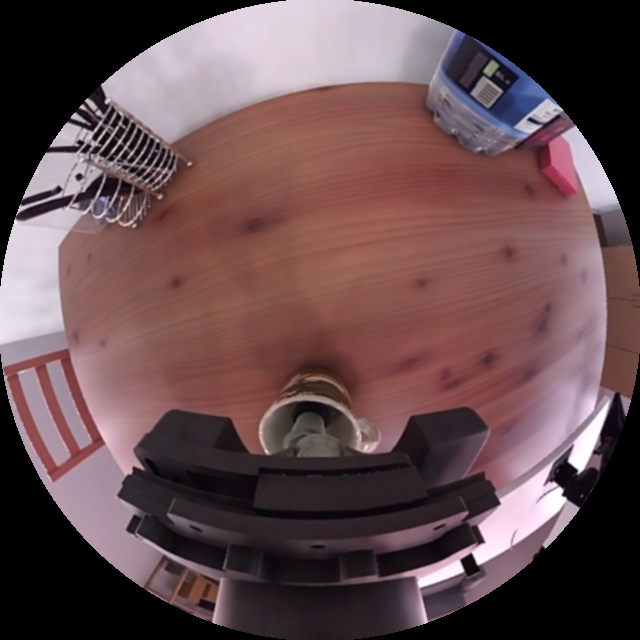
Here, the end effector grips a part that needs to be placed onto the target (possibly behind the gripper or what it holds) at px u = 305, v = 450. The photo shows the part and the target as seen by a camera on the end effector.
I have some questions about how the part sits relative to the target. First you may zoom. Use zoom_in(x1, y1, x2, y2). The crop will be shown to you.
zoom_in(260, 370, 370, 480)
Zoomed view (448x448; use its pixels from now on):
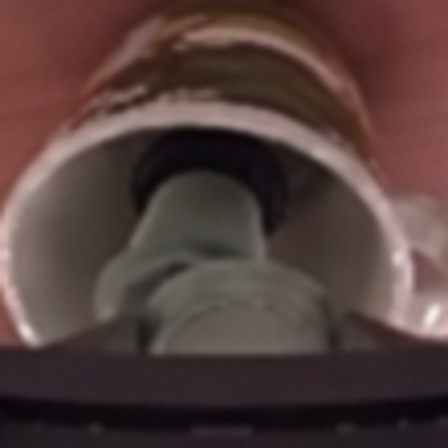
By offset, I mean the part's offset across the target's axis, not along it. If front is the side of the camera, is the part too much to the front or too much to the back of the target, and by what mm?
Too much to the front, 3.7 mm.
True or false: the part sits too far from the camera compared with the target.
False
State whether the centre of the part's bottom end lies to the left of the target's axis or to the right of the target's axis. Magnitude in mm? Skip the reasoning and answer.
9.8 mm right
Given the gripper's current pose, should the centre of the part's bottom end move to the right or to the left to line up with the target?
Left
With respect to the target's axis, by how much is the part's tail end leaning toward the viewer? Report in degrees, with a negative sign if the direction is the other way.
10
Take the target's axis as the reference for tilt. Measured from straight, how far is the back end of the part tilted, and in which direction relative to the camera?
10°, toward the camera
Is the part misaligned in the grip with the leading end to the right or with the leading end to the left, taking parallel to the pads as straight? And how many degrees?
Unclear from this view: probably between 40° left and 19° right. A closer look or another angle would help.
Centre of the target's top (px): [186, 327]
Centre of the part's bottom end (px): [240, 346]
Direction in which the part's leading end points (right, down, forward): [-0.02, 0.05, 1.00]
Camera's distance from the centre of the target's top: 17.3 cm
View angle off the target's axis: 41°
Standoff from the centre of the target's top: 7.9 mm
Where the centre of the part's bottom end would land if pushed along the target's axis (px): [242, 318]
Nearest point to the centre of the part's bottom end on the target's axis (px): [182, 354]
